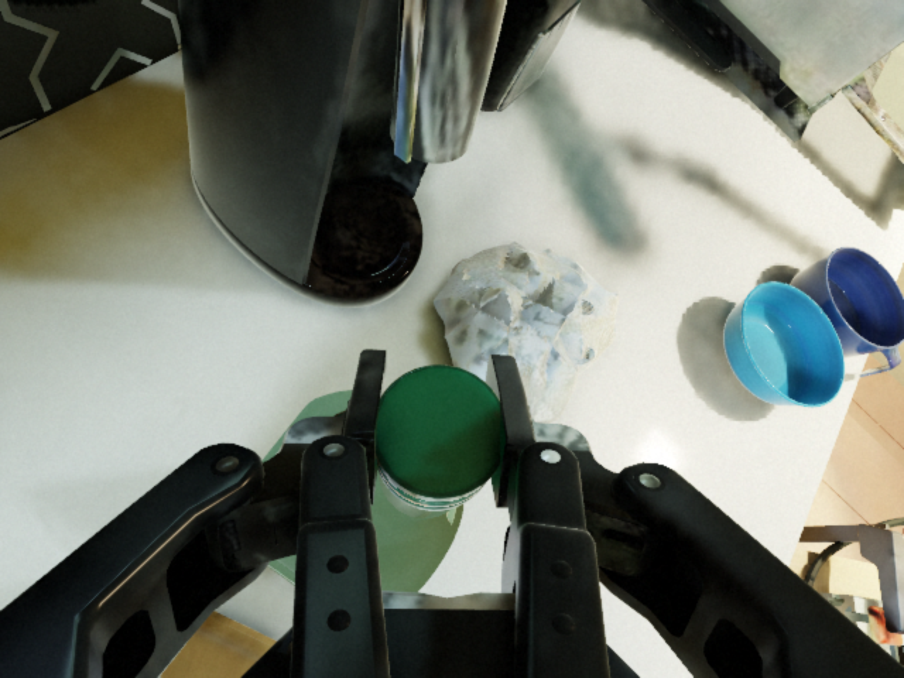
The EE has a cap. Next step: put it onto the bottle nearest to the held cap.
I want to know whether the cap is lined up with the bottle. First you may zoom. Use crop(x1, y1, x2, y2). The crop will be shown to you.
crop(300, 330, 550, 580)
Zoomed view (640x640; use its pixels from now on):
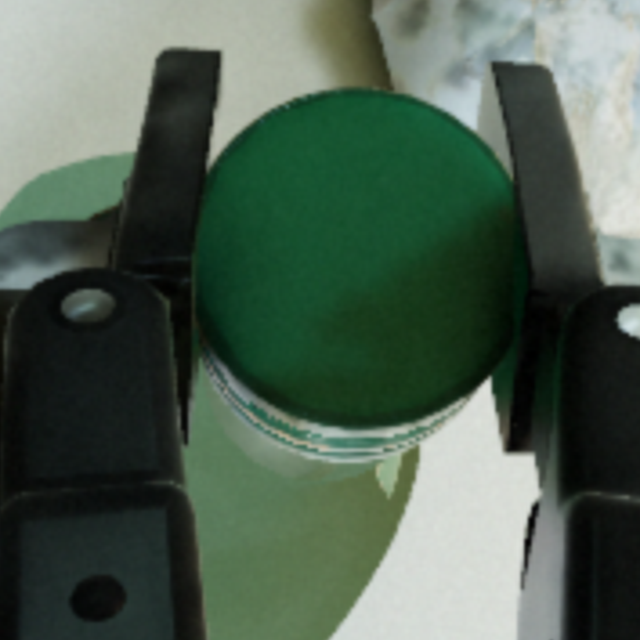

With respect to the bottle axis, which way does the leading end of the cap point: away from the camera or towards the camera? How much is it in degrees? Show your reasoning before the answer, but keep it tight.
Leading end at [346, 307]
20 mm back along its center line: [358, 257]
If it were straight, that would be at [416, 272]
The difference has a component of 42.7 px towards the camera
At about 10.24 px/mm, that's 42.7 / 10.24 = 4.2 mm
Its back end leans asin(4.2 / 20) = 12° that way, so its leading end points away from the camera
Answer: 12° away

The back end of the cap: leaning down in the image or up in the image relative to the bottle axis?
up

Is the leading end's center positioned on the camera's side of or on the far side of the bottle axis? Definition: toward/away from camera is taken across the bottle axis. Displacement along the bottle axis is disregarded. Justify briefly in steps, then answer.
Leading end at [346, 307], bottle at [319, 355]
Gap along the axis ≈ 4.4 mm
Pushed straight on, it lands at [333, 313]
Its miss has a component of 28.9 px away from the camera
Scale that way ≈ 9.08 px/mm
Offset = 28.9 / 9.08 = 3.2 mm
Answer: far side

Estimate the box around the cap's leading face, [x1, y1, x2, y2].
[195, 163, 495, 463]

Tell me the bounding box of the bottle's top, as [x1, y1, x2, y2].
[201, 237, 431, 480]

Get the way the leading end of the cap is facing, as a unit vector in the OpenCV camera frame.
[-0.08, 0.40, 0.91]

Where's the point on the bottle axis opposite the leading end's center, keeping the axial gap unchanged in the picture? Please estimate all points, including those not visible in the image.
[332, 349]
